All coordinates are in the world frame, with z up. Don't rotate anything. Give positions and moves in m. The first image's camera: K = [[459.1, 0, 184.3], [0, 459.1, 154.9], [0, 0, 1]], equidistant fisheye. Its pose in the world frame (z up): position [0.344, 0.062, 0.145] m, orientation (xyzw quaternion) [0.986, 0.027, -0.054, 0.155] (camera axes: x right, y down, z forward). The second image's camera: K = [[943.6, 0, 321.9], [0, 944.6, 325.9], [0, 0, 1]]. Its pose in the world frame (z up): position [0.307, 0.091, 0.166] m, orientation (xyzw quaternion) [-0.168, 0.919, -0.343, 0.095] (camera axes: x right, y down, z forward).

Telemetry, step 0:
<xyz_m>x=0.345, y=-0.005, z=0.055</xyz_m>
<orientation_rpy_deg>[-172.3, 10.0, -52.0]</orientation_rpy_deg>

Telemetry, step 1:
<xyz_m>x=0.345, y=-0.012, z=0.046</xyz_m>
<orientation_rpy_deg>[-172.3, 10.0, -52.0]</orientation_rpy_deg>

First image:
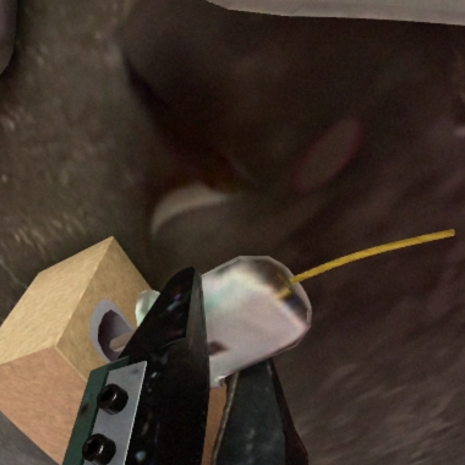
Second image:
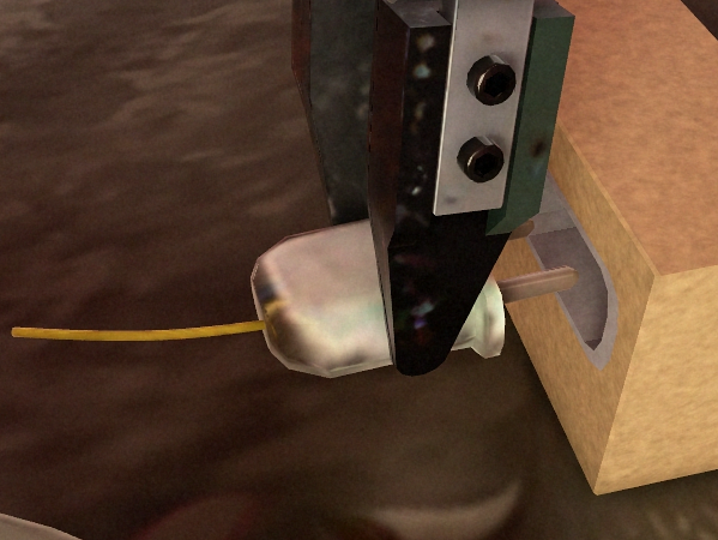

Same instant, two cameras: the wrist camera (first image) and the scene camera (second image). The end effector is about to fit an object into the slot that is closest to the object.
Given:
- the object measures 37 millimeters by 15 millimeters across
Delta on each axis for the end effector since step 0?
x=0.000, y=-0.007, z=-0.009
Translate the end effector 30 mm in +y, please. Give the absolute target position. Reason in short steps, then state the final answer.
Now at x=0.345, y=-0.012, z=0.046
Move by x=0.000, y=0.030, z=0.000
x: 0.345 + 0.000 = 0.345
y: -0.012 + 0.030 = 0.018
z: 0.046 + 0.000 = 0.046
Final answer: x=0.345, y=0.018, z=0.046
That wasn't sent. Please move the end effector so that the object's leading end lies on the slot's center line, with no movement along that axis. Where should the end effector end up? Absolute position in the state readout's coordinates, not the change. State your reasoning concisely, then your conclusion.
Now at x=0.345, y=-0.012, z=0.046
Move by x=0.005, y=-0.008, z=-0.011
x: 0.345 + 0.005 = 0.350
y: -0.012 - 0.008 = -0.020
z: 0.046 - 0.011 = 0.035
Final answer: x=0.350, y=-0.020, z=0.035
